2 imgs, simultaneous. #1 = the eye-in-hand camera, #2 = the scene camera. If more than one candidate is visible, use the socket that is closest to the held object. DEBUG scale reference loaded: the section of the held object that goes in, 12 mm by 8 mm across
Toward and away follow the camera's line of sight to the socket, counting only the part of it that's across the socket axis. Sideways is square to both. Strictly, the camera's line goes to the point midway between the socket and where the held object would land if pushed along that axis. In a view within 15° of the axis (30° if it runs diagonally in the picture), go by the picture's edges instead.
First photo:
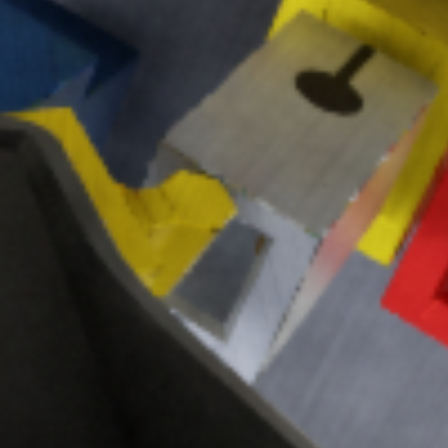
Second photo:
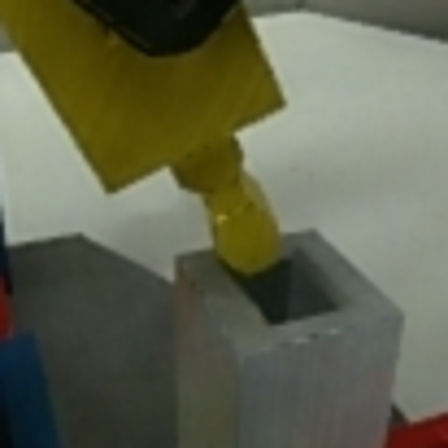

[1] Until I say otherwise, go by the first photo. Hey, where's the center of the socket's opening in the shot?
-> (205, 265)
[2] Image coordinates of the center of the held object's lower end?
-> (201, 228)
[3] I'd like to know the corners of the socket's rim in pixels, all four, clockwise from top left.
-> (187, 190), (268, 240), (223, 338), (145, 288)
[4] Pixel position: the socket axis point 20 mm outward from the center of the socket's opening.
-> (124, 357)
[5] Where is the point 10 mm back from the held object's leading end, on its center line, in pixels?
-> (134, 240)
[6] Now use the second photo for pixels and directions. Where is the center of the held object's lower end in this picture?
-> (253, 244)
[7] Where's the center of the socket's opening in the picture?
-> (283, 281)
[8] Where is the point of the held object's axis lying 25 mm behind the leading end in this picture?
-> (164, 72)
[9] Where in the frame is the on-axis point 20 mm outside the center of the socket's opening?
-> (292, 125)
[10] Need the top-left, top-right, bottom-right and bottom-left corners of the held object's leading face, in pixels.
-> (226, 230), (262, 213), (283, 260), (242, 280)
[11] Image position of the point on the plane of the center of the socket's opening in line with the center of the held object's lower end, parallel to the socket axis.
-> (252, 261)
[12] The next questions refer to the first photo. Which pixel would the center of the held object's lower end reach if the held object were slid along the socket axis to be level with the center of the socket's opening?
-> (210, 218)
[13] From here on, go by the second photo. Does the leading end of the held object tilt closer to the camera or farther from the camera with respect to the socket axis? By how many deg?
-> farther, 8 degrees
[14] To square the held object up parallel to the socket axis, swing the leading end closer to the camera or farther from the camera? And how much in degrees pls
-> closer, 8 degrees
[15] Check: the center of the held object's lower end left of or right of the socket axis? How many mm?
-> left, 3.9 mm
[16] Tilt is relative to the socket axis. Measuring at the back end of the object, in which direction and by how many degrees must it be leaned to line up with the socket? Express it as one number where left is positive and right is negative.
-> -25°
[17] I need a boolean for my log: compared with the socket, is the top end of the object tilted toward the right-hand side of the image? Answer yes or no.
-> no
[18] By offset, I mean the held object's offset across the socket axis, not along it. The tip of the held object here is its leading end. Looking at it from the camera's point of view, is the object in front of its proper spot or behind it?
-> behind
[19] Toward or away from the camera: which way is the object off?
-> Away from the camera
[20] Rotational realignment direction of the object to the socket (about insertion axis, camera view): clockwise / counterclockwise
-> counterclockwise
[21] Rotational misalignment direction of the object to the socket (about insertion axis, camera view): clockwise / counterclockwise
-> clockwise
